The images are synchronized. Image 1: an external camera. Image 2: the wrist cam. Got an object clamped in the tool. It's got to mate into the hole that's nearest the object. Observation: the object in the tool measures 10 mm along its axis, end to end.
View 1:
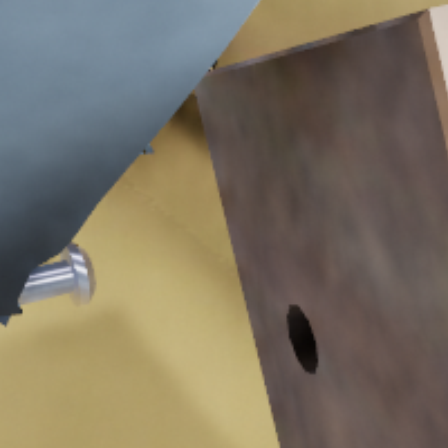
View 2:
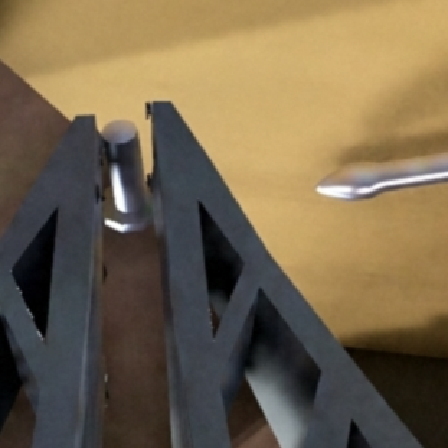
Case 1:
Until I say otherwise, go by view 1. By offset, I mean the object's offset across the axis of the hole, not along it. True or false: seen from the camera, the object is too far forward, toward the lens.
False

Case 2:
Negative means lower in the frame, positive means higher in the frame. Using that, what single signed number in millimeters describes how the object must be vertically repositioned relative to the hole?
-10.4 mm

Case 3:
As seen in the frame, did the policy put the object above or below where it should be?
Above

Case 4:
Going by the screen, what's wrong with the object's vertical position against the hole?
It's high
